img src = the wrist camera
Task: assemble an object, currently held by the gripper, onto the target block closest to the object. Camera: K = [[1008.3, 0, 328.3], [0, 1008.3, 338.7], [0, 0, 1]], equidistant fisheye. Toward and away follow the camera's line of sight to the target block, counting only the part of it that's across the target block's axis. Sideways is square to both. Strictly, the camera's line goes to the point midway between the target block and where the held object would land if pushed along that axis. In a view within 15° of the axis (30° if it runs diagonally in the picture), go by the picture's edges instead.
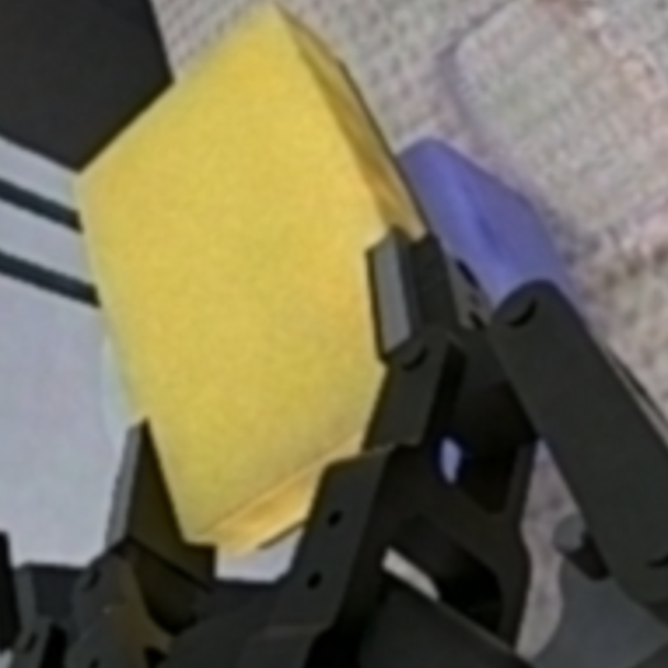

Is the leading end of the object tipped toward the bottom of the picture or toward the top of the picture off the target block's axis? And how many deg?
0 deg
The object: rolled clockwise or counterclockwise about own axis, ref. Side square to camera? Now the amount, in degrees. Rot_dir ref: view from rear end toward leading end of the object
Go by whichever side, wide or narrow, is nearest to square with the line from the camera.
36 deg clockwise
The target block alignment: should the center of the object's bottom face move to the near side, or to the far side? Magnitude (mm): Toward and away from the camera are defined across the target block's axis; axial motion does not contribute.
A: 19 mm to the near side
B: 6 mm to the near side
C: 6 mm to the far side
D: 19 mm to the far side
B
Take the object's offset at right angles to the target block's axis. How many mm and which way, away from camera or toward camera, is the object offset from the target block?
6 mm away from the camera.
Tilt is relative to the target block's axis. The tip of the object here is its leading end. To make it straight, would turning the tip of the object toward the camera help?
No
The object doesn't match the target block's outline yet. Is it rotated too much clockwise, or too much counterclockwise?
It's rotated too much counterclockwise.
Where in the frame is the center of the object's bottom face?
(305,292)
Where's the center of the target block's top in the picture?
(359,318)
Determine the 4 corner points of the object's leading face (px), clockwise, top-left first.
(154,219), (345,59), (514,395), (261,553)
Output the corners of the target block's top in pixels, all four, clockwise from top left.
(217,276), (426,128), (540,372), (290,513)
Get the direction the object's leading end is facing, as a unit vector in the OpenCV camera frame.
[0.58, 0.24, 0.78]
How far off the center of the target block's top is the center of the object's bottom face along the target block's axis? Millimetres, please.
15 mm
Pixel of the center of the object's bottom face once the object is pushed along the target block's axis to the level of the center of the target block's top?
(341,308)
